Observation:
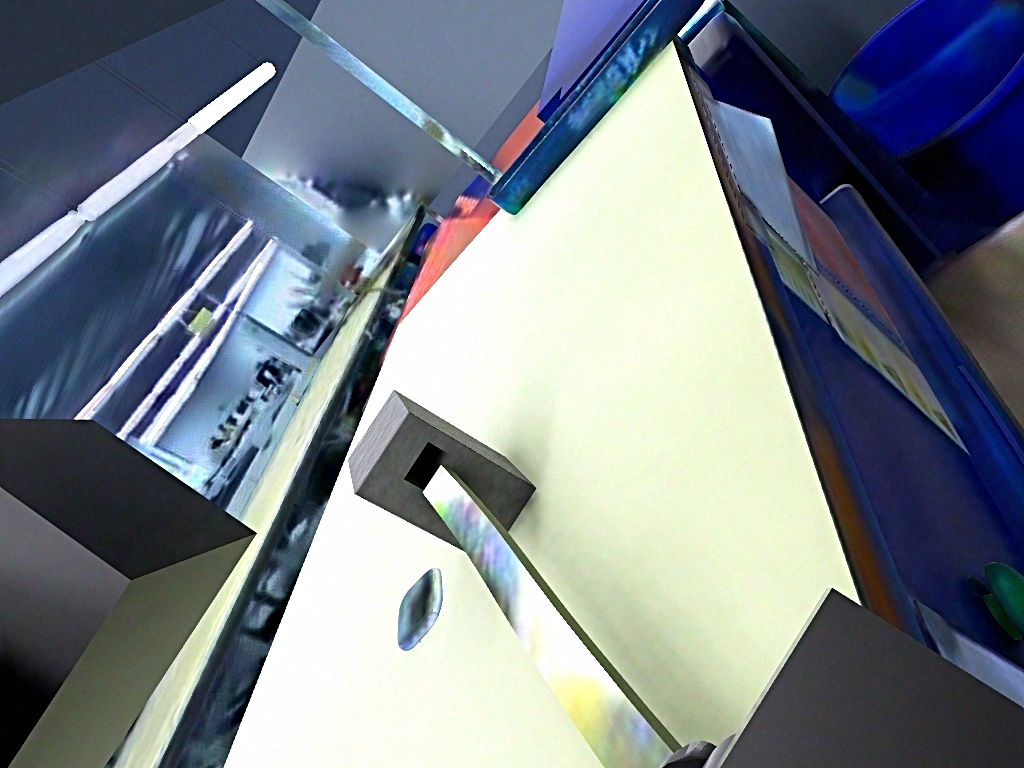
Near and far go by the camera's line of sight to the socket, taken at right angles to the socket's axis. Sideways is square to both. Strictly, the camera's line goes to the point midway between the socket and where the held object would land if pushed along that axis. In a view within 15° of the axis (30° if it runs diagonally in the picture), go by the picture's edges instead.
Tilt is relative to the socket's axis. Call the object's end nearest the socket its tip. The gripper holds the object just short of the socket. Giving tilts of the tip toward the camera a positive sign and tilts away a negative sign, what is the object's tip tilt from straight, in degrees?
+6°
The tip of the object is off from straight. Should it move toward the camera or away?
away
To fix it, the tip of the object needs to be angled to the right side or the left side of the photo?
It needs to be angled to the right side.
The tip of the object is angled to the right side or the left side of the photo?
It is angled to the left side.
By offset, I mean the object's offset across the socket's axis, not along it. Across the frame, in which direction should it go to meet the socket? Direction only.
left
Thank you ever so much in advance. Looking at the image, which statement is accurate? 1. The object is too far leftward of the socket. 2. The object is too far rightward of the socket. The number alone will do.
2
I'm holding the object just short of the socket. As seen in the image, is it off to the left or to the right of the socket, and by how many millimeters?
To the right, 1 mm
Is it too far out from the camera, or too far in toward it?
Too far out from the camera, 6 mm.
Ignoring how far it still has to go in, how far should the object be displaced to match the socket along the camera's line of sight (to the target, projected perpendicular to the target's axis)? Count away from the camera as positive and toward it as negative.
-6 mm
